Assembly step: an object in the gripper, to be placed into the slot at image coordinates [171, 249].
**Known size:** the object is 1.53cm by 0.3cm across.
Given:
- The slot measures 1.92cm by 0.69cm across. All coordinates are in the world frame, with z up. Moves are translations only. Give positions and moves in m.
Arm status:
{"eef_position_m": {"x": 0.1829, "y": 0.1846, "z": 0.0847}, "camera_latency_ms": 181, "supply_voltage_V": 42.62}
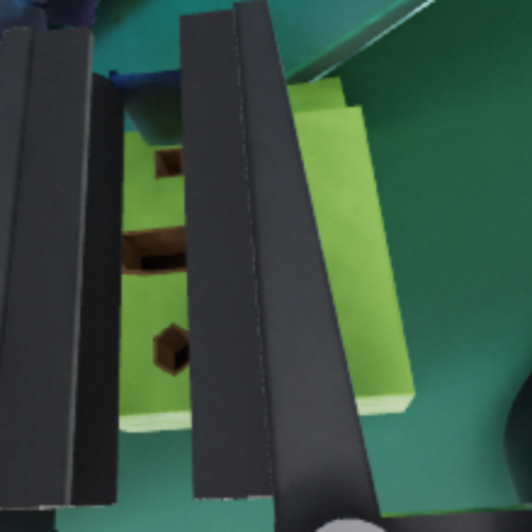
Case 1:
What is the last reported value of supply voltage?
42.62 V
